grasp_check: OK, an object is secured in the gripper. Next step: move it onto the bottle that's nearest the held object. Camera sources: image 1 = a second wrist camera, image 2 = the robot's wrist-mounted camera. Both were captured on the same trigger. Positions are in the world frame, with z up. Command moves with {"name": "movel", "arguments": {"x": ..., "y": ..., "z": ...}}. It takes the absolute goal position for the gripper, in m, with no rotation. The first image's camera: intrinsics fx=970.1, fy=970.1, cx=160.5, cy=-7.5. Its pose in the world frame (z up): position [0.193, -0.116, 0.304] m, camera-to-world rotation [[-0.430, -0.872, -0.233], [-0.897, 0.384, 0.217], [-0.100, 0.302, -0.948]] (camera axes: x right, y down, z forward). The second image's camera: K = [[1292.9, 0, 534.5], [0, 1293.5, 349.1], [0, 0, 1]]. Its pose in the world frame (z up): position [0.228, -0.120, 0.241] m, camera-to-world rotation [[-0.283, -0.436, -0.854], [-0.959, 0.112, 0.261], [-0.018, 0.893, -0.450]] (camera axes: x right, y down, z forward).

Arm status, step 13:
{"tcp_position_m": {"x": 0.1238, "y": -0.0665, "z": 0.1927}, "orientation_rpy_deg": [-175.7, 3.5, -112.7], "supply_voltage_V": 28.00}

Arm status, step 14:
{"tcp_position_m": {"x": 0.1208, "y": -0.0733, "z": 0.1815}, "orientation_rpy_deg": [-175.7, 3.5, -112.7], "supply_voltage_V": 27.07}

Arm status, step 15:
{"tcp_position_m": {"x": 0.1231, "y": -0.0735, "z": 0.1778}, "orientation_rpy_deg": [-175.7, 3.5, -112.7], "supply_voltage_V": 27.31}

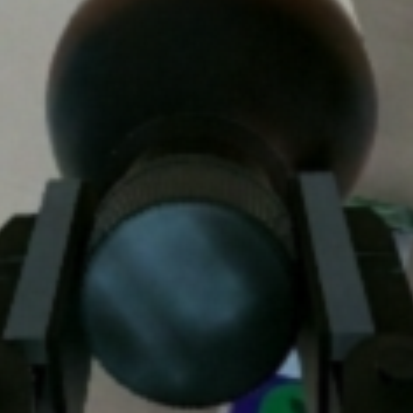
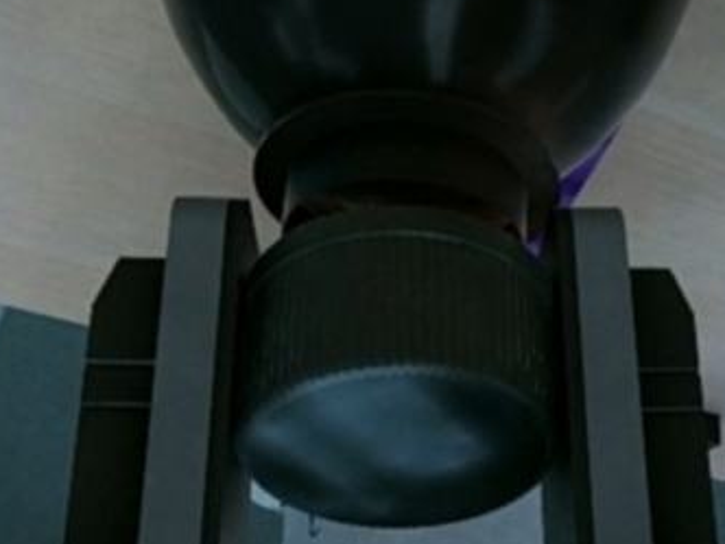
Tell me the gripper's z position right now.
0.1778

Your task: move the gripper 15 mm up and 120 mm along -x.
{"name": "movel", "arguments": {"x": 0.0031, "y": -0.0735, "z": 0.1928}}

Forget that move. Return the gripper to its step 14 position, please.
{"name": "movel", "arguments": {"x": 0.1208, "y": -0.0733, "z": 0.1815}}

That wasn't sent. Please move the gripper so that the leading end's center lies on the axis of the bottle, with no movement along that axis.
{"name": "movel", "arguments": {"x": 0.1233, "y": -0.0735, "z": 0.1778}}
